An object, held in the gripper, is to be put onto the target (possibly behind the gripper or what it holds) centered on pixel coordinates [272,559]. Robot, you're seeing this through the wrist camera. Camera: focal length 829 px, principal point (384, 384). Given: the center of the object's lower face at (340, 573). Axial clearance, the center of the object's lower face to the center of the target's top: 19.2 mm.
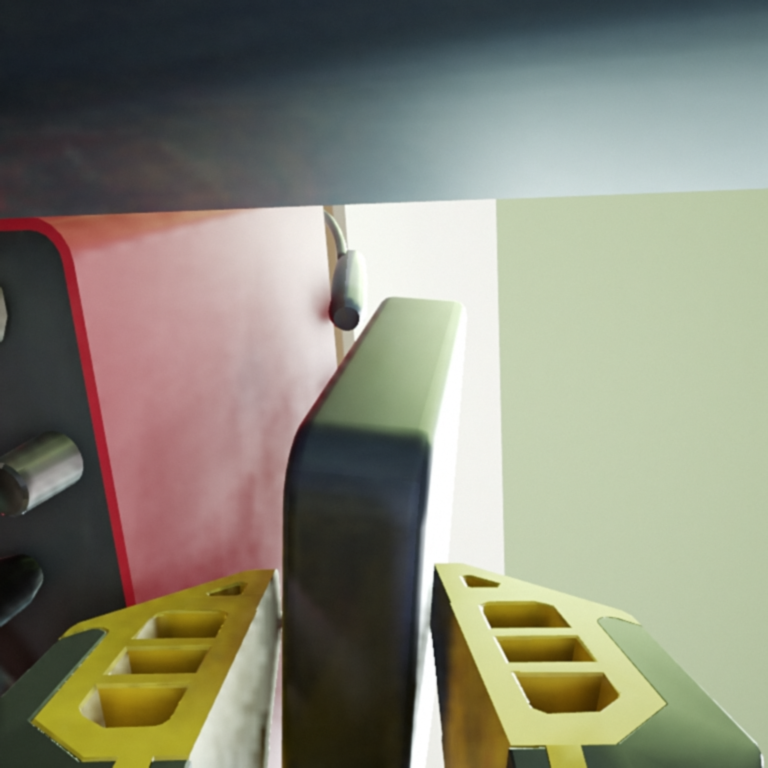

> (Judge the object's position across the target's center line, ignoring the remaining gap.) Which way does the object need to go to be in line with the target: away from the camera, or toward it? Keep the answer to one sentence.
It needs to go away from the camera.
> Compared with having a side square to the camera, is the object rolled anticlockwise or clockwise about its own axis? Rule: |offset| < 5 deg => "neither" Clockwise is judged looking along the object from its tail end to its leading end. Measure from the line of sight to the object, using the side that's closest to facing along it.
anticlockwise
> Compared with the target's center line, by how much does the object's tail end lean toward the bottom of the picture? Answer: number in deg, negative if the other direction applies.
0
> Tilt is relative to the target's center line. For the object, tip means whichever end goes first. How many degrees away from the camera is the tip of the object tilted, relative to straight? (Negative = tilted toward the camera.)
-12°
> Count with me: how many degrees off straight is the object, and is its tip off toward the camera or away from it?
12 degrees, toward the camera.
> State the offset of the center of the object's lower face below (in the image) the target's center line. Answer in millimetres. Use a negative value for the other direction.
1.4
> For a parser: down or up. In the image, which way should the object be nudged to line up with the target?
up
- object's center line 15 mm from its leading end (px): (409, 581)
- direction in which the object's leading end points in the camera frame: [-0.99, -0.09, 0.12]
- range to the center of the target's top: 19.6 cm
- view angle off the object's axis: 81 deg
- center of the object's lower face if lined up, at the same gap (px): (350, 567)
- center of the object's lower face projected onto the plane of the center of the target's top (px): (260, 564)
